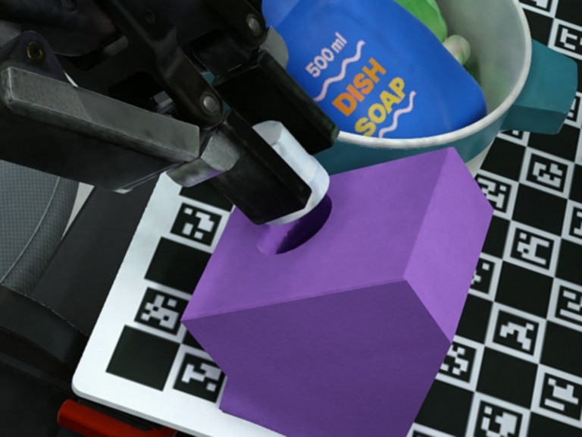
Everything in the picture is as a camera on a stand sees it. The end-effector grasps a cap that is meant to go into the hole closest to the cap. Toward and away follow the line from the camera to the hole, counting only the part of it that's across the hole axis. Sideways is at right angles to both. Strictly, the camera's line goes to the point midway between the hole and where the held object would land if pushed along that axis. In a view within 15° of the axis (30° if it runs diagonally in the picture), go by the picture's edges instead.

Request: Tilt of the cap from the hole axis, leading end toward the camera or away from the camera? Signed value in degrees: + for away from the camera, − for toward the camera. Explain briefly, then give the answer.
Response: If it were straight, the cap would be seen about 60° from end-on
It's seen about 58° from end-on
Its tail end leans 60 - 58 = 2° toward the camera, so its leading end points away from the camera
So: 2
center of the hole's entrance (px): (293, 222)
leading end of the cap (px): (294, 197)
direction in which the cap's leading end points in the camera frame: [0.48, 0.69, 0.53]
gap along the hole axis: 7.9 mm
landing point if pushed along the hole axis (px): (307, 215)
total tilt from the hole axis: 3 degrees
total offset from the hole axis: 5.0 mm
